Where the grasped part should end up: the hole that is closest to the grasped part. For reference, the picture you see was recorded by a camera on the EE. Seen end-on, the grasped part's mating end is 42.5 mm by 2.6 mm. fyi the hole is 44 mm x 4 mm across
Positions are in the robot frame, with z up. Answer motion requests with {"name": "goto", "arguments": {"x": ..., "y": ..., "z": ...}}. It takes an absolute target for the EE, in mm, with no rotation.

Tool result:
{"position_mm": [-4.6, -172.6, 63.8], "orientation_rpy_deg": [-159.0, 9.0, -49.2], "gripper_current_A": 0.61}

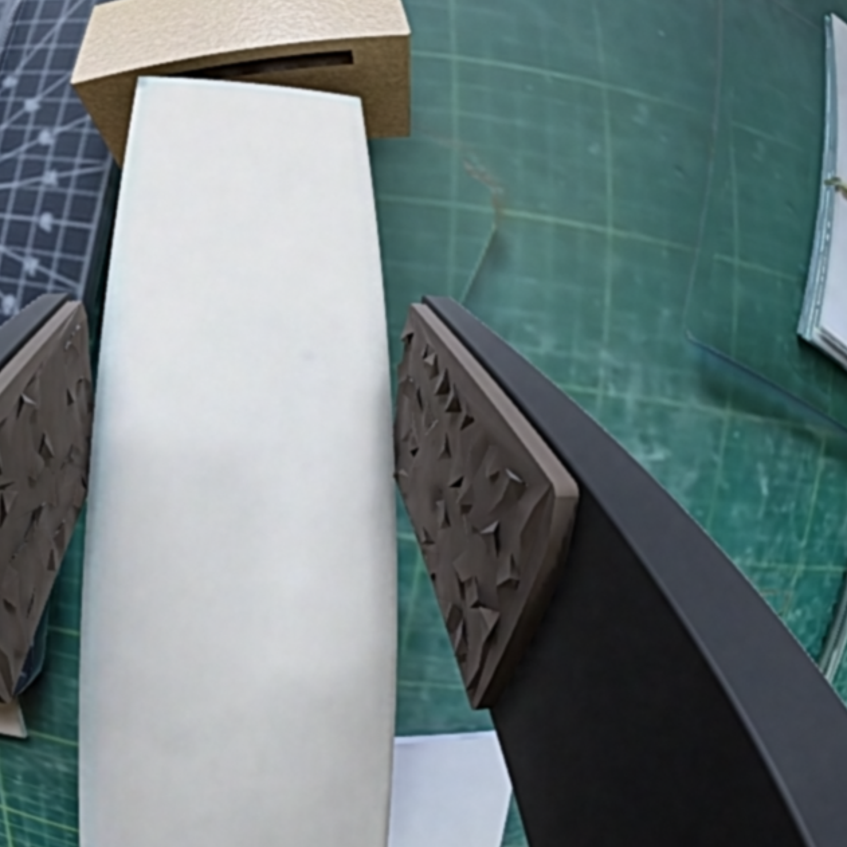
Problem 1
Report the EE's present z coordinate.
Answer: 63.8
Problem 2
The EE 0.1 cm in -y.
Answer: {"name": "goto", "arguments": {"x": -4.6, "y": -173.6, "z": 63.8}}
